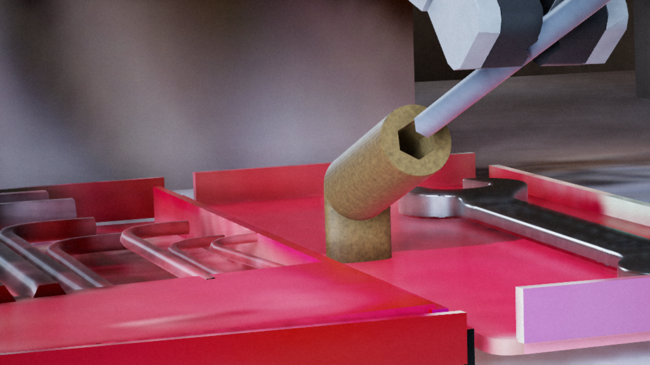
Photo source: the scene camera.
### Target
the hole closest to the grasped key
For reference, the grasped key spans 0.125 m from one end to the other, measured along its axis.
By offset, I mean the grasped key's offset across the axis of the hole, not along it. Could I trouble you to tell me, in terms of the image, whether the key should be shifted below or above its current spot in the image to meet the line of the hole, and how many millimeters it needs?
Below, 1.9 mm
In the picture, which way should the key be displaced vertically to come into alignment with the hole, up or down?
Down
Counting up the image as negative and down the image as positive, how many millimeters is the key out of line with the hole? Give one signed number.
-1.9 mm
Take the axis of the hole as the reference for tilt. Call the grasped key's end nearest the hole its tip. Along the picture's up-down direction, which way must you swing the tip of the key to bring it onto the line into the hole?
Upward
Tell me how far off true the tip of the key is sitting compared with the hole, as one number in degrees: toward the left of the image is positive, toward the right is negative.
3°
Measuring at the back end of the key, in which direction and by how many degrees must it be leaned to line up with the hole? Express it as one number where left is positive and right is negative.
+3°
